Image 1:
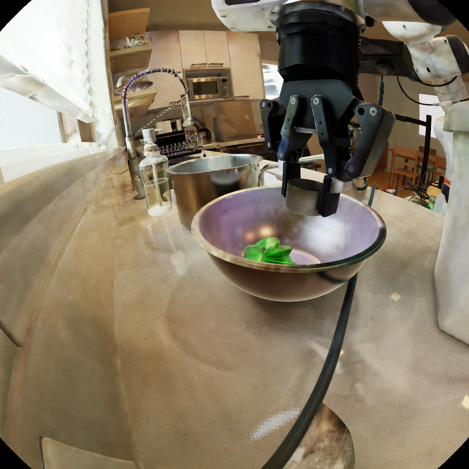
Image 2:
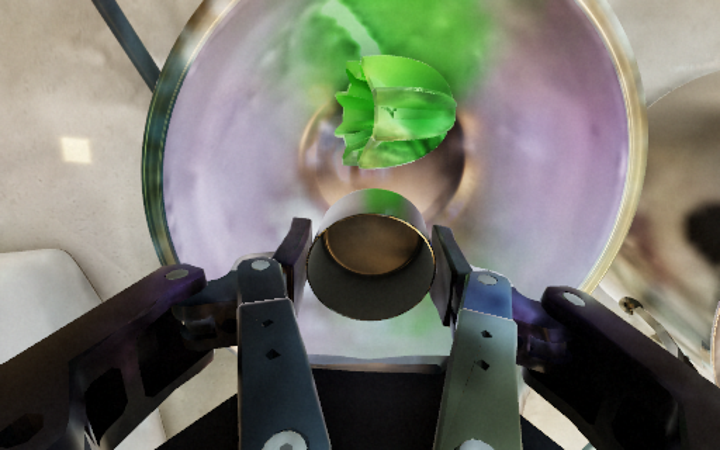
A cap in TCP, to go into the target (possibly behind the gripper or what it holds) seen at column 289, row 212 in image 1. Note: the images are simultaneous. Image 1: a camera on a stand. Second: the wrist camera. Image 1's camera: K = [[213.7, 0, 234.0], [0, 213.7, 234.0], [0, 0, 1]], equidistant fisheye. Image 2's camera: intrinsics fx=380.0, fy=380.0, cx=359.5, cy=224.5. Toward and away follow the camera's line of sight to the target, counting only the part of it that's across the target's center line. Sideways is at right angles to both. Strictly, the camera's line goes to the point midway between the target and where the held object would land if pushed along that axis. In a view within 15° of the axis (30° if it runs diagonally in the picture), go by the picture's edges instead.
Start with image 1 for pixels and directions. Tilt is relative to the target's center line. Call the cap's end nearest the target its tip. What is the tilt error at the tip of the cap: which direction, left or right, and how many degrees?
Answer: Left, 8°
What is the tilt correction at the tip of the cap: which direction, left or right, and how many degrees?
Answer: Right, 8°
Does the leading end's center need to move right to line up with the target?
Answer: no
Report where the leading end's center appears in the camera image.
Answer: (304, 208)
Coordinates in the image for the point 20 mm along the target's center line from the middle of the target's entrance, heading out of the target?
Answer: (289, 194)
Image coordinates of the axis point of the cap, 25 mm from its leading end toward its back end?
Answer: (308, 184)
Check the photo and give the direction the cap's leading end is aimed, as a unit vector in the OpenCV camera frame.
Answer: [-0.03, 0.86, 0.50]
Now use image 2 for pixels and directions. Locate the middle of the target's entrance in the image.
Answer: (400, 207)
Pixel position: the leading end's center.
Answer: (372, 235)
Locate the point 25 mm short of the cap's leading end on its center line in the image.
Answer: (373, 269)
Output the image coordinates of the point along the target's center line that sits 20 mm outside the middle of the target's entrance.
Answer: (410, 224)
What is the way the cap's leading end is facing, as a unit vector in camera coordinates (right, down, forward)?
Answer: [0.02, -0.43, 0.90]
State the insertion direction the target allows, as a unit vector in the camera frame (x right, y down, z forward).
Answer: [-0.07, -0.34, 0.94]
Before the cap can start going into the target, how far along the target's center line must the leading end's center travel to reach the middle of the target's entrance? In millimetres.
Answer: 5.4 mm
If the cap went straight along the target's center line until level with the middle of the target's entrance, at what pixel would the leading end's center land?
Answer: (371, 230)
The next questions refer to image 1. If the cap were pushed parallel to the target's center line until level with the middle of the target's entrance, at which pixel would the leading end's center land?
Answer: (304, 213)
